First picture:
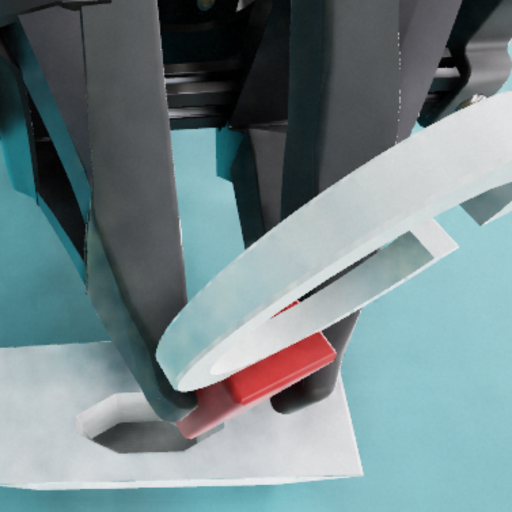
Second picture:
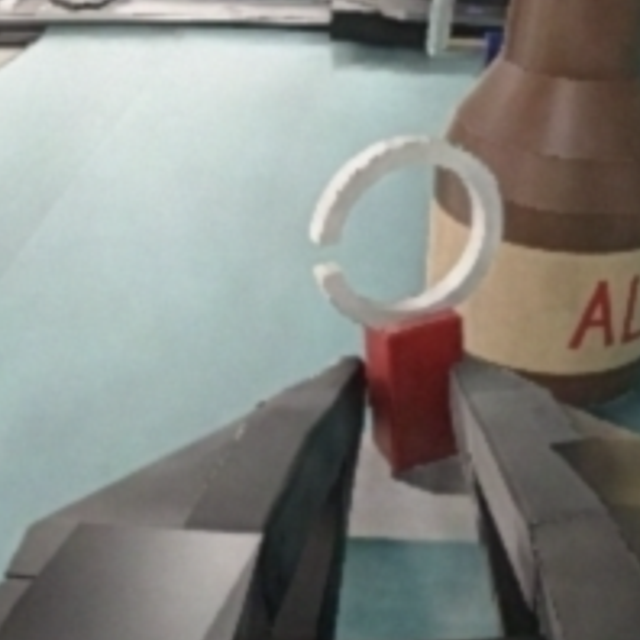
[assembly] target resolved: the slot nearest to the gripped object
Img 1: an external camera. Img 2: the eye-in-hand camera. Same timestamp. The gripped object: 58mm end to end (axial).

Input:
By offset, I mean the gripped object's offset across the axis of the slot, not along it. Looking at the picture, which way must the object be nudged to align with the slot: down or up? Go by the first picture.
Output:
Down
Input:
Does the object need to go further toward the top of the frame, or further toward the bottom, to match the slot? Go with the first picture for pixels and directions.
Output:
Further toward the bottom
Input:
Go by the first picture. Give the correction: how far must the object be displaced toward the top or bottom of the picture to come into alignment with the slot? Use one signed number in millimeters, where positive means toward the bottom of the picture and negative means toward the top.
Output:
+2.8 mm
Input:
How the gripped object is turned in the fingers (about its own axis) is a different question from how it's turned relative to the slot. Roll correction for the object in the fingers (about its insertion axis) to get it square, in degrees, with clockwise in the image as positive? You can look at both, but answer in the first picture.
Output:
24°
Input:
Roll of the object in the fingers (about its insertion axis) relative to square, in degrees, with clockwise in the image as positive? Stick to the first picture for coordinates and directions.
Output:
-24°
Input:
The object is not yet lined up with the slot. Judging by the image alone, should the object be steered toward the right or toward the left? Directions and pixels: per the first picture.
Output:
Toward the left
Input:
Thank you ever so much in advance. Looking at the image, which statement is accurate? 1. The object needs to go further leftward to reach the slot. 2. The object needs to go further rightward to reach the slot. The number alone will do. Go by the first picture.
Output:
1
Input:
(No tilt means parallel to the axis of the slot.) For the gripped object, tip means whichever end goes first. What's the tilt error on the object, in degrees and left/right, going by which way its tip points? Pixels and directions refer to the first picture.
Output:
5° left
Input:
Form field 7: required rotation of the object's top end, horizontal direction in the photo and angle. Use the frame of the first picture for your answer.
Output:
Left, 5°
